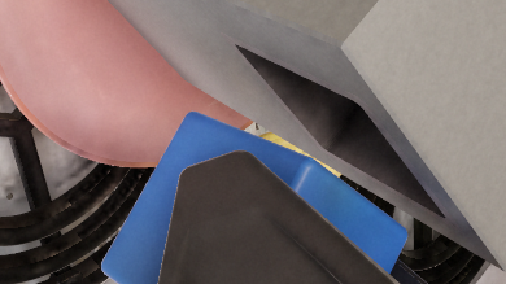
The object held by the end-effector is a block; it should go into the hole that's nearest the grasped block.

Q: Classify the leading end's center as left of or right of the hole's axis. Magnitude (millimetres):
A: left, 0.9 mm

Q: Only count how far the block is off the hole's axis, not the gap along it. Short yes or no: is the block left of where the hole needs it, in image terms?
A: Yes

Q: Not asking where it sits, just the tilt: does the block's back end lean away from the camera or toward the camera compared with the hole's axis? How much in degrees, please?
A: away, 1.1 degrees

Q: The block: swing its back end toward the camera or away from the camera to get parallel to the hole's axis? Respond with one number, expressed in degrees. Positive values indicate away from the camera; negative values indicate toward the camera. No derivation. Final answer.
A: -1.1

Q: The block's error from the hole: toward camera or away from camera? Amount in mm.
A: Toward camera, 2.3 mm.

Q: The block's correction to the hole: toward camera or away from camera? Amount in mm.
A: Away from camera, 2.3 mm.

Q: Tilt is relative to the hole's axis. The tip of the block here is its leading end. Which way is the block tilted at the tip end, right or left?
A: Left

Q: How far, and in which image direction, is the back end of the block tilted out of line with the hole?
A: 11.1° to the right

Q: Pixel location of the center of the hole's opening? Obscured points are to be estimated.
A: (338, 129)

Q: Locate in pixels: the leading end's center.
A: (299, 168)

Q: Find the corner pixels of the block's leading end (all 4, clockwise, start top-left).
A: (187, 105), (313, 156), (413, 232), (289, 177)

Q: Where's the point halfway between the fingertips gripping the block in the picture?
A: (274, 197)

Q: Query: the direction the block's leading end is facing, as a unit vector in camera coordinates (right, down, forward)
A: [0.48, -0.85, 0.19]

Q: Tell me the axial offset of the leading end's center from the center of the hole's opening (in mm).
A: 9.5 mm

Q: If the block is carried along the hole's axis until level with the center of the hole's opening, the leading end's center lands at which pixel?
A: (335, 124)
